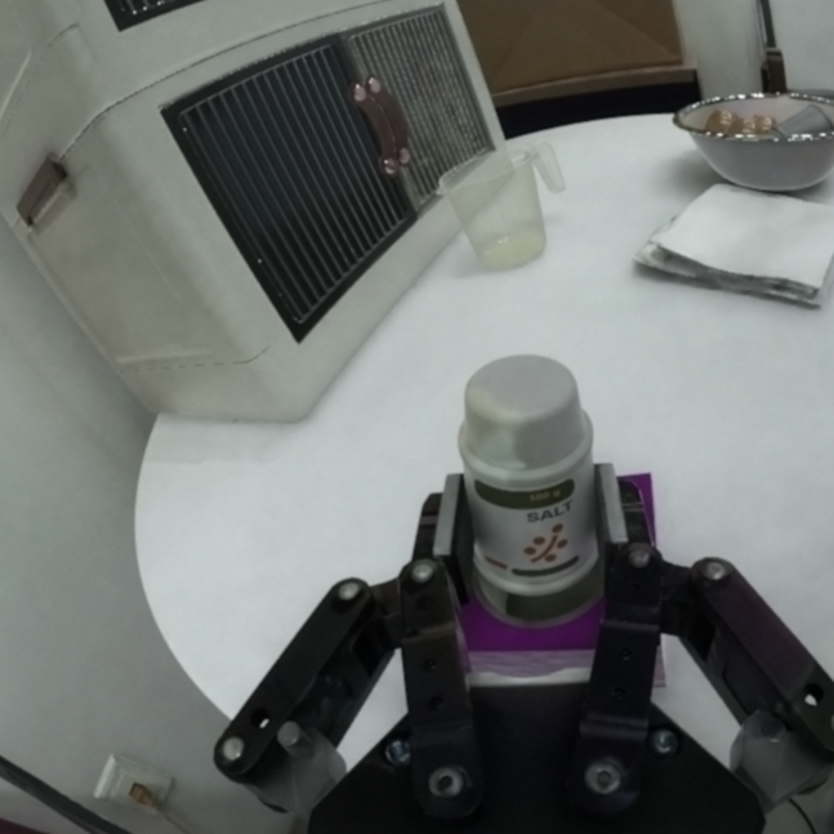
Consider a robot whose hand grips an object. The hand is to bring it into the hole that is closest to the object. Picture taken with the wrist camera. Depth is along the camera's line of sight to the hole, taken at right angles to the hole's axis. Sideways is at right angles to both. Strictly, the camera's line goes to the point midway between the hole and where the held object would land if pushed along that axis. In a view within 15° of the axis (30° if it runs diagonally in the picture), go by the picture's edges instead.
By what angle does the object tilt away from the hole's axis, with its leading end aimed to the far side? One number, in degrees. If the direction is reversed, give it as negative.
-2
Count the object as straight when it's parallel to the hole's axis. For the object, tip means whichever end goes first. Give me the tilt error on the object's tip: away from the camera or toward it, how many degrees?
Toward the camera, 2°
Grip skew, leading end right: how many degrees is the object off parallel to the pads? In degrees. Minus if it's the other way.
-1
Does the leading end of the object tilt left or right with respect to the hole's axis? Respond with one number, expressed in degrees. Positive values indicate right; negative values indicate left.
-12
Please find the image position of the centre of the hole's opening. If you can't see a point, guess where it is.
(542,557)
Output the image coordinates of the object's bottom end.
(536,542)
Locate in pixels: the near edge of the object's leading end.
(560,592)
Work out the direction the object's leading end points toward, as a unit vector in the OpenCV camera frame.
[0.08, 0.73, 0.68]
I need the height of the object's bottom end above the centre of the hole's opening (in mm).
9.7 mm
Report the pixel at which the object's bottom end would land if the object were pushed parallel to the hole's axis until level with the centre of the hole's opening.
(542,556)
